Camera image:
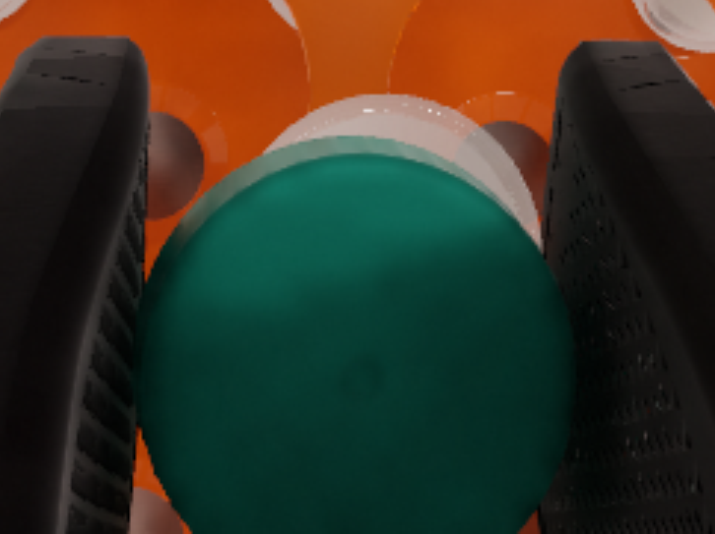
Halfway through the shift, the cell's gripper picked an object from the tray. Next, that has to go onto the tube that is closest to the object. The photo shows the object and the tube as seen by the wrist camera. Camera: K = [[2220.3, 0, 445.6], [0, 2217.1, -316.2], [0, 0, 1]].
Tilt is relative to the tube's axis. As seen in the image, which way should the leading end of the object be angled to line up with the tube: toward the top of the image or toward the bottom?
bottom
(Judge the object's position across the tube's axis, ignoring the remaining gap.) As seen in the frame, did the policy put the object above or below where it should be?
Below
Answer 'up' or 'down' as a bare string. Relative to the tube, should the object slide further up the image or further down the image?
up
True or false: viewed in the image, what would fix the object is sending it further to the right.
True
